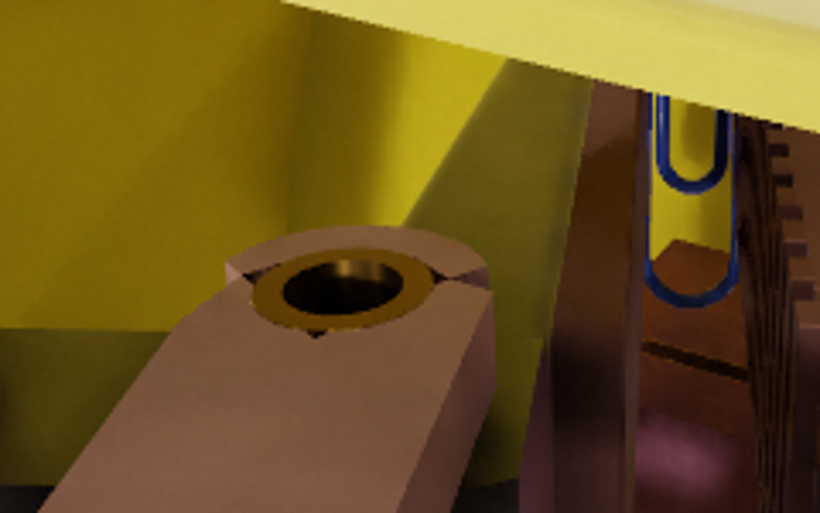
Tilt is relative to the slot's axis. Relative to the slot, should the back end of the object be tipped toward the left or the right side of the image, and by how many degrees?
Toward the right side, 10 degrees

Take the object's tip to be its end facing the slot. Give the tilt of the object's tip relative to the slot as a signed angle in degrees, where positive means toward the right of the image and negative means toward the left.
+10°

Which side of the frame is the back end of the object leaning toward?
Left

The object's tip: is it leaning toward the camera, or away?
toward

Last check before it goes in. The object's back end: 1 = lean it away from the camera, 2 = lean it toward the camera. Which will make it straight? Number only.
2

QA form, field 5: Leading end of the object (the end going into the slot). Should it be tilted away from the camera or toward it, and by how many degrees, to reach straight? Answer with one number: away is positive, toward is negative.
11°

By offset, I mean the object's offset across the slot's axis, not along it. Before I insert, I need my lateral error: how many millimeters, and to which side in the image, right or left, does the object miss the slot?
1.8 mm, left
